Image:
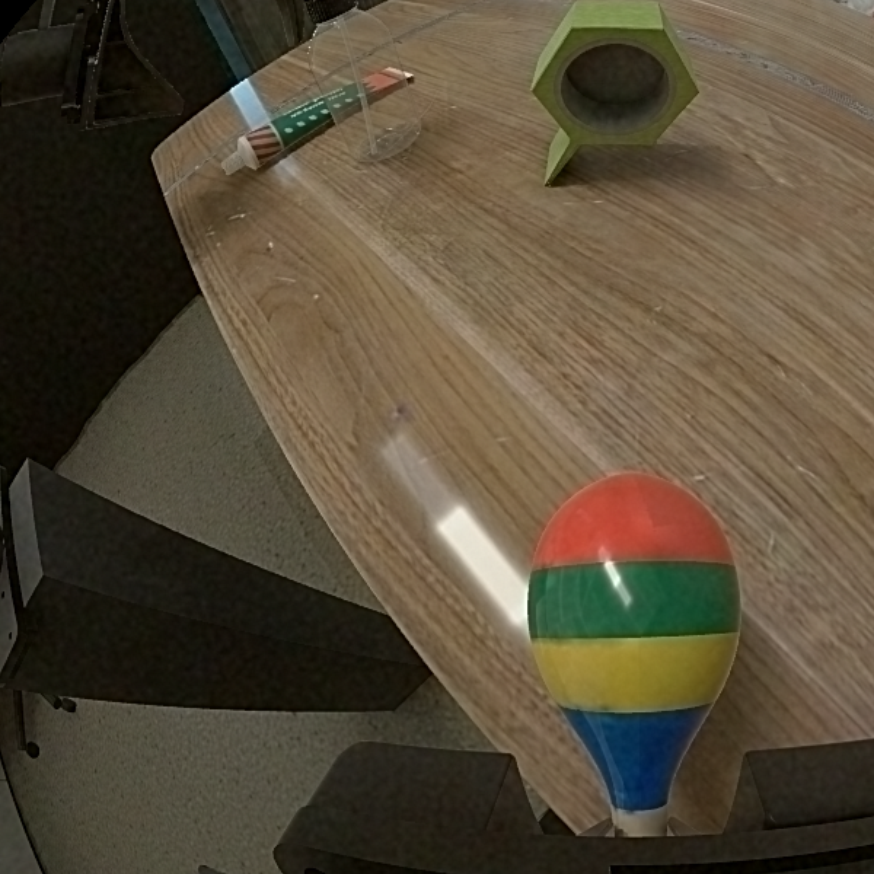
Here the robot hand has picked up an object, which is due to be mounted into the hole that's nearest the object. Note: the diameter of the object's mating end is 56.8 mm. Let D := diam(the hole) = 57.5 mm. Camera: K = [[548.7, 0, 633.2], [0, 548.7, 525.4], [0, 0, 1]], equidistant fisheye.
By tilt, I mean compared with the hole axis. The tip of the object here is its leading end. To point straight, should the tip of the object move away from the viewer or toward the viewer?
away
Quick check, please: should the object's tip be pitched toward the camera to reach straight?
No
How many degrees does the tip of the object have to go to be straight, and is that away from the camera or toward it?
7°, away from the camera
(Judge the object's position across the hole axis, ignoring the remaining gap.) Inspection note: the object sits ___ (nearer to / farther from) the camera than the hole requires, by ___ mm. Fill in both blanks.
Nearer to, 4.7 mm
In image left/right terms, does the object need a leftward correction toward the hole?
Yes
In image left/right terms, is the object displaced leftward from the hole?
No
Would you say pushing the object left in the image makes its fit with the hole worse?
No
